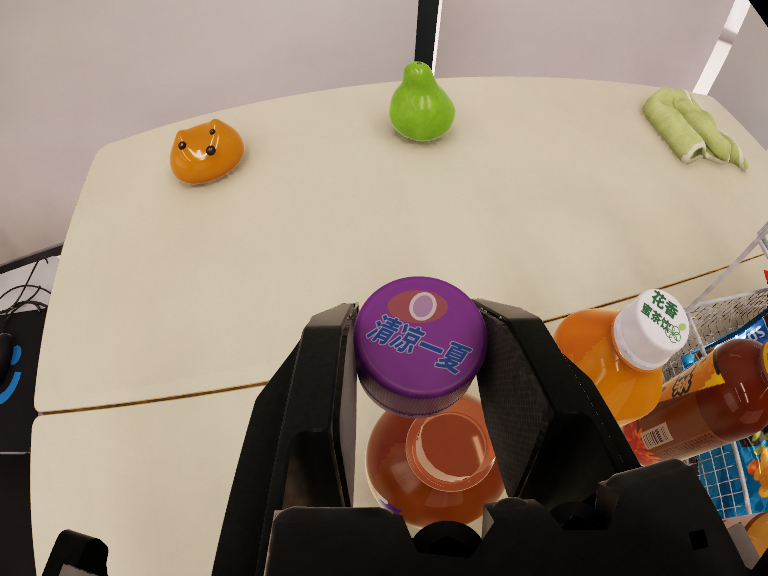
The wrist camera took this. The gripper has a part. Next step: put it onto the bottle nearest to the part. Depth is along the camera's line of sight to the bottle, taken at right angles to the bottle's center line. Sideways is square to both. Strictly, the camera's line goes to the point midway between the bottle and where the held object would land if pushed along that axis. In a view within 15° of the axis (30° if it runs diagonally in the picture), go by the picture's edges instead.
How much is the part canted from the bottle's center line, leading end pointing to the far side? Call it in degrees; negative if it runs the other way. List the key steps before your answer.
If it were straight, the part would be seen about 22° from end-on
It's seen about 22° from end-on
Its back end leans 22 - 22 = 0°
=> 0
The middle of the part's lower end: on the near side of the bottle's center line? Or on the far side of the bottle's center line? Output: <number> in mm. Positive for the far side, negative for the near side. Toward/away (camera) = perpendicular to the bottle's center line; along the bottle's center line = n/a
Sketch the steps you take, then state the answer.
Leading end at (414, 361), bottle at (461, 437)
Gap along the axis ≈ 25.2 mm
Pushed straight on, it lands at (408, 391)
Its miss has a component of 18.9 px to the far side
Scale that way ≈ 3.16 px/mm
Offset = 18.9 / 3.16 = 6.0 mm
=> 6.0
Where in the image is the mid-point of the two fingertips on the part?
(411, 303)
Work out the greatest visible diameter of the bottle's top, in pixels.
79
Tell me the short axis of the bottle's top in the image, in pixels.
77
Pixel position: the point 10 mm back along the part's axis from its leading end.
(418, 346)
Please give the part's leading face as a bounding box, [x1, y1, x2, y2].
[356, 310, 472, 418]
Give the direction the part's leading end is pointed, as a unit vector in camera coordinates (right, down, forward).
[-0.01, 0.53, 0.85]
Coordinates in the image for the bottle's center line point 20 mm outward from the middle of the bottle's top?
(475, 422)
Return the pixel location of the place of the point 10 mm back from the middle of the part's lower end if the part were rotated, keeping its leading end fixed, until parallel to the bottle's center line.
(417, 345)
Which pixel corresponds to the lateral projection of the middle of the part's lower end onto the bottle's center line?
(479, 418)
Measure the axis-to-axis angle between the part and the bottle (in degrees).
1
